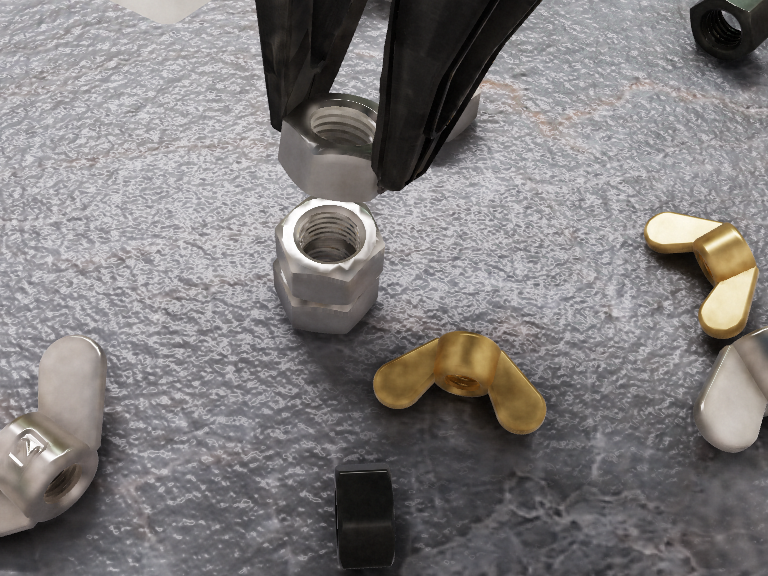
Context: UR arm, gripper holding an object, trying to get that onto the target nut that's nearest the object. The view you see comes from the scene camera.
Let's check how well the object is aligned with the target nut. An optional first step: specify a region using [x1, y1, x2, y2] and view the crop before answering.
[240, 120, 480, 360]
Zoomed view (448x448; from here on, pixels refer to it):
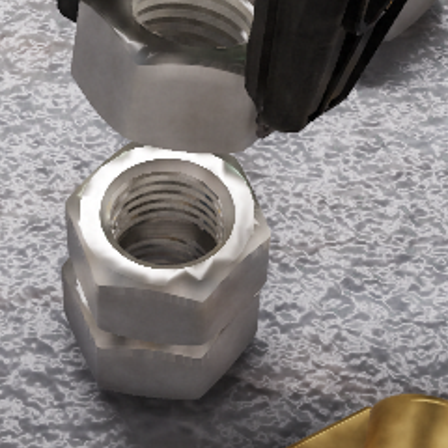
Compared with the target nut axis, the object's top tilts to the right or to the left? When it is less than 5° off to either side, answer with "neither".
Right
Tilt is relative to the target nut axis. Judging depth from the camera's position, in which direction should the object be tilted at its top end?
Toward the camera's position
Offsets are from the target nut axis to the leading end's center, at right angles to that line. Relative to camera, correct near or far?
Near
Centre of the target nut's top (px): (168, 213)
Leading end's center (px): (181, 93)
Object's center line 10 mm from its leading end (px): (193, 24)
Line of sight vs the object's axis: 54°
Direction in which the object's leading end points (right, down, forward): [-0.18, 0.73, 0.66]
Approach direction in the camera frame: [-0.05, 0.54, 0.84]
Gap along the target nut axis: 21 mm
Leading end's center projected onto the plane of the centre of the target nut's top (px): (179, 195)
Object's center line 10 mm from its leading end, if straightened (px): (181, 39)
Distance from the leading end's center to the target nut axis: 3 mm
